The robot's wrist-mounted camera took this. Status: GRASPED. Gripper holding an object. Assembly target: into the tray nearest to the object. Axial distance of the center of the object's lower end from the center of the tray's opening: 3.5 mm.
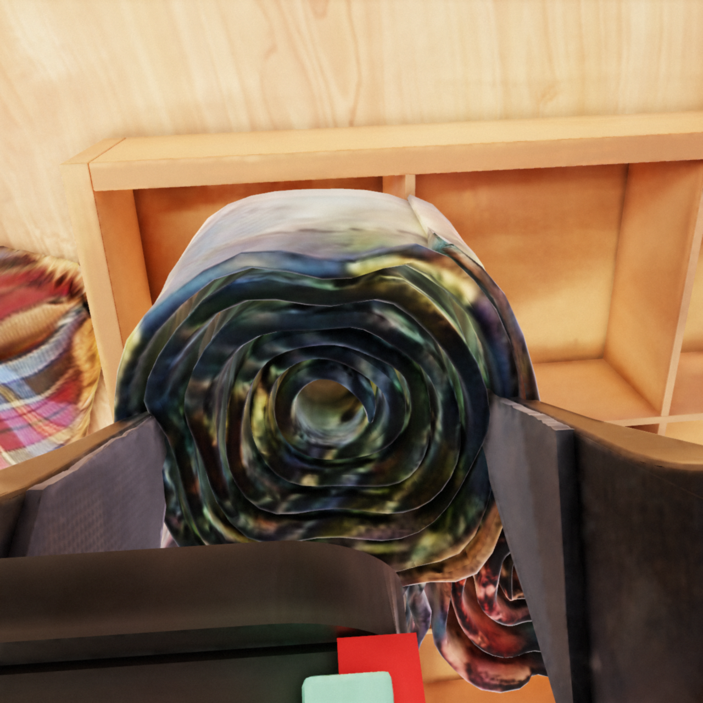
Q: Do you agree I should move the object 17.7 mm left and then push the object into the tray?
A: No. Tilt the object's back end 3° right, pivoting on its leading end. Then make that move, and guide it straight in.

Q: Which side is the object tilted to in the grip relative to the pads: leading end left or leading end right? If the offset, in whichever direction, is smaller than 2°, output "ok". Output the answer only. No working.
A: ok
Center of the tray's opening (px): (265, 327)
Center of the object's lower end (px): (328, 328)
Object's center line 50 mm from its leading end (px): (331, 419)
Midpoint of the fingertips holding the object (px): (328, 388)
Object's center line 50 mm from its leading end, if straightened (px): (344, 418)
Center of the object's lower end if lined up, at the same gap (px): (265, 331)
